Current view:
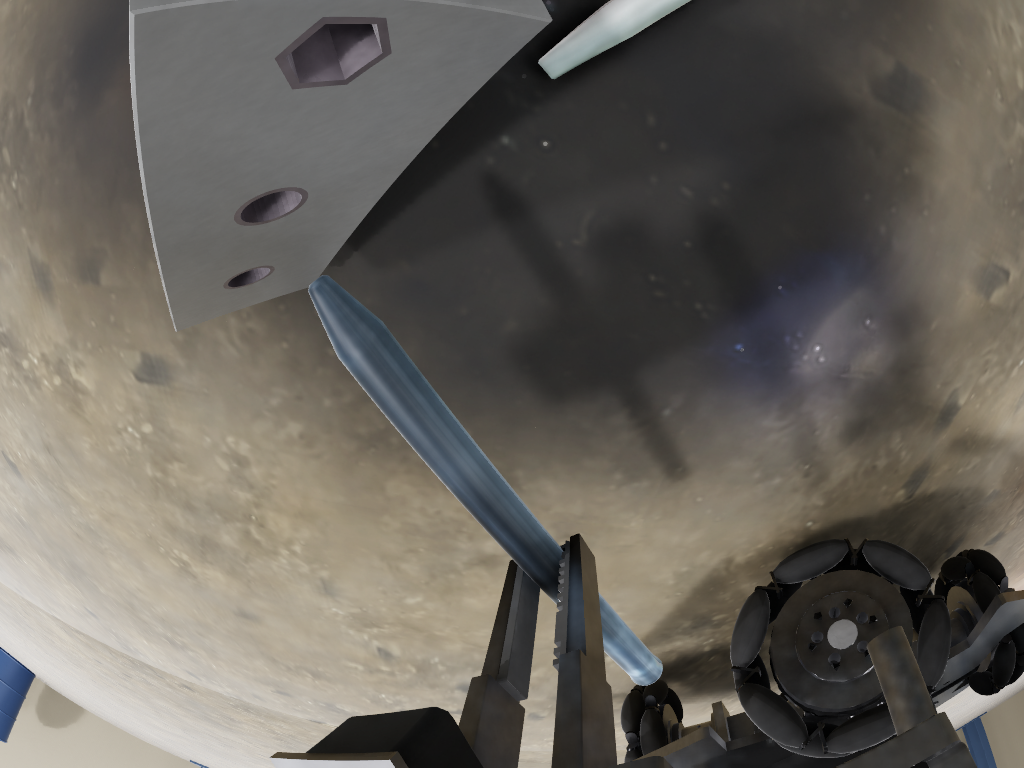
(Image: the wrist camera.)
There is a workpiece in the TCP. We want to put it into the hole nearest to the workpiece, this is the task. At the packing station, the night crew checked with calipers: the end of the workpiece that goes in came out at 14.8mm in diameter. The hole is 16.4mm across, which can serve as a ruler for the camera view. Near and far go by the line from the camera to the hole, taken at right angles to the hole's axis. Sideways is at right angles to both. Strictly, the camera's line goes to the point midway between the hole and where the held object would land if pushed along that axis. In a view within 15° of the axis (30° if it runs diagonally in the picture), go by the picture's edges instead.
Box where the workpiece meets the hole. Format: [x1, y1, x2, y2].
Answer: [130, 130, 520, 520]
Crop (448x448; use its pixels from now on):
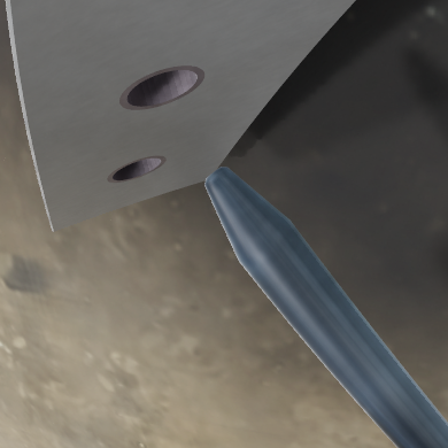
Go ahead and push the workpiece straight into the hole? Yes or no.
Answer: No. Tilt the workpiece's tail end 18° left and 11° towards the camera, pivoting on its leading end. Move the workpiece 0.54 cm left and 0.40 cm towards the camera. Then slide it straight in.
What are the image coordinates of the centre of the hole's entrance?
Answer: (162, 88)
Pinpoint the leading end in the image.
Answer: (213, 172)
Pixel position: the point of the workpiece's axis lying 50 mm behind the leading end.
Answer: (343, 340)
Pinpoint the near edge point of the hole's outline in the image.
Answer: (157, 74)
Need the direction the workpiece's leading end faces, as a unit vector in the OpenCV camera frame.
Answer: [-0.53, -0.76, -0.38]
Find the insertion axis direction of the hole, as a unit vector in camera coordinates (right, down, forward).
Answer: [-0.35, -0.93, -0.12]
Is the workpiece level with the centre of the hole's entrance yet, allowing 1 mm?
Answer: no
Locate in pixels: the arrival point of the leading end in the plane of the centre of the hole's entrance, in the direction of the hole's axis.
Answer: (186, 87)
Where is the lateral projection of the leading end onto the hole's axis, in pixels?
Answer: (189, 177)
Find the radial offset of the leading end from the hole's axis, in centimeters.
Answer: 0.67 cm
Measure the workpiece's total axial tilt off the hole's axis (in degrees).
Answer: 21°
